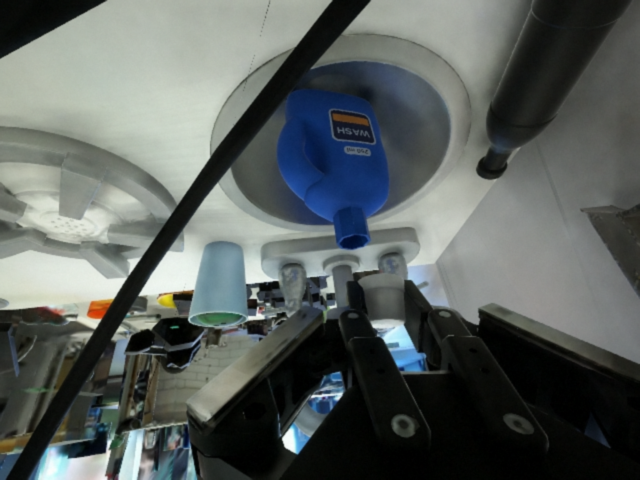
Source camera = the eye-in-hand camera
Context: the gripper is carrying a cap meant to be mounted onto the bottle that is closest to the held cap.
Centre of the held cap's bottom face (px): [380, 282]
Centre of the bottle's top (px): [353, 242]
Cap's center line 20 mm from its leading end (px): [383, 318]
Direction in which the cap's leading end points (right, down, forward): [0.00, -0.87, 0.49]

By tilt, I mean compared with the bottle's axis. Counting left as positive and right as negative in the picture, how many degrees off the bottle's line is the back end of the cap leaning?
6°

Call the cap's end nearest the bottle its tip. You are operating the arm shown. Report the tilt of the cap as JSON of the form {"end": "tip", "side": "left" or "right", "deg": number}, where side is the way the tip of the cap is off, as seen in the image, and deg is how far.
{"end": "tip", "side": "right", "deg": 6}

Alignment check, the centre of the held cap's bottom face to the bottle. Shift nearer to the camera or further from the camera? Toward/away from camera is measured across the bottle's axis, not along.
Nearer
